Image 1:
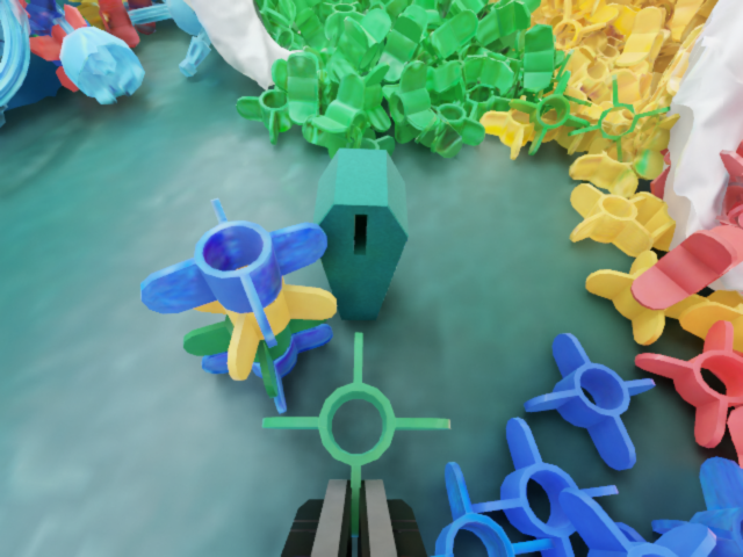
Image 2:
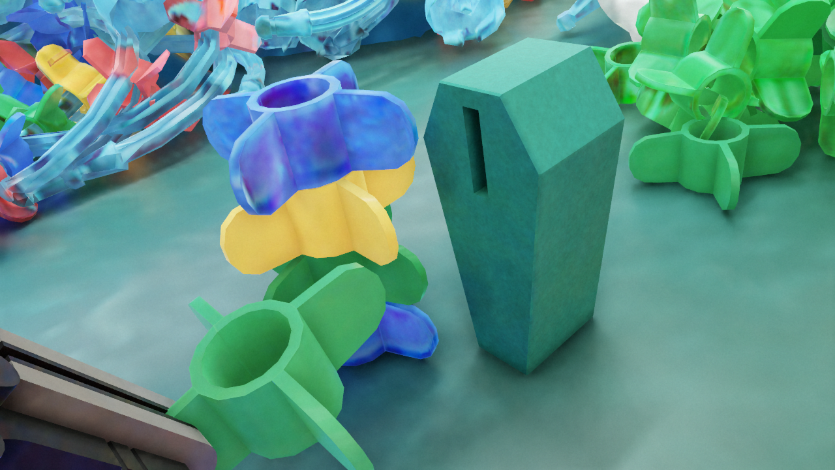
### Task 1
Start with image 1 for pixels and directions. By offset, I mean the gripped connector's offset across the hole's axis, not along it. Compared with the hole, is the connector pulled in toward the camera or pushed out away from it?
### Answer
Pushed out

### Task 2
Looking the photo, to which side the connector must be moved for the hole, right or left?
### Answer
Left

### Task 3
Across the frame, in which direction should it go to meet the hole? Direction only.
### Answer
left

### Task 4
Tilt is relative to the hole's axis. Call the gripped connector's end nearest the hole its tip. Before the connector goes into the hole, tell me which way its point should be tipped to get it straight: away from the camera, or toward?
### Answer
Away

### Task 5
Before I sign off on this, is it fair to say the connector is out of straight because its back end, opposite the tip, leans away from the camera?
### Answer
Yes

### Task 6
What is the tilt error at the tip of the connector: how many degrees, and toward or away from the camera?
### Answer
10.2° toward the camera
